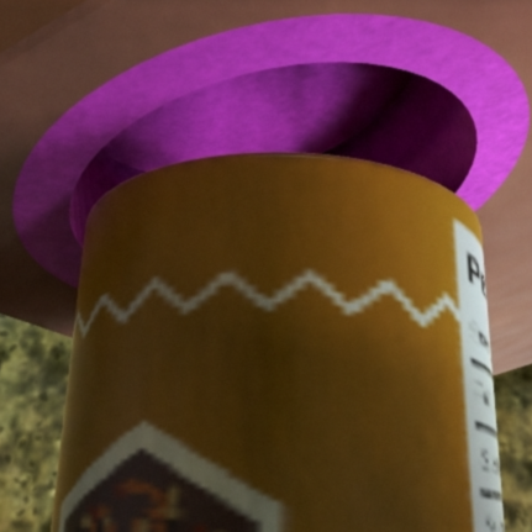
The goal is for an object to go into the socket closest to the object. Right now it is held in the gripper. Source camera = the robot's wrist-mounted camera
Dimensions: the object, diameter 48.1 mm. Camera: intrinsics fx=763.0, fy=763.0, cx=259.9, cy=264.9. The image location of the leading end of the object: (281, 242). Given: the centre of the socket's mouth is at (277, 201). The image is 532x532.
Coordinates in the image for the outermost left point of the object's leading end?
(96, 245)
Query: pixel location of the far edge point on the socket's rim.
(295, 280)
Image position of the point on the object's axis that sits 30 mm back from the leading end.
(277, 490)
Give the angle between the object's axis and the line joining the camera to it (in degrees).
68°
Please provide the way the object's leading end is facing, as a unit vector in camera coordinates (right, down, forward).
[0.03, -0.94, 0.34]
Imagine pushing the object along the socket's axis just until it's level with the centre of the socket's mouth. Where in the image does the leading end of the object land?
(272, 203)
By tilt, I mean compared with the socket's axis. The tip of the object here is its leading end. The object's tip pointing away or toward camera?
toward
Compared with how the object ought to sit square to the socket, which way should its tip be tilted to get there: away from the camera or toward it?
Away from the camera
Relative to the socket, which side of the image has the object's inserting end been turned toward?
Right
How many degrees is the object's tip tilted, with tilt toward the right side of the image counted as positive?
13°
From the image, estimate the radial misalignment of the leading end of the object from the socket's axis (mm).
0.6 mm
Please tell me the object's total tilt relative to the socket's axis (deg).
14°
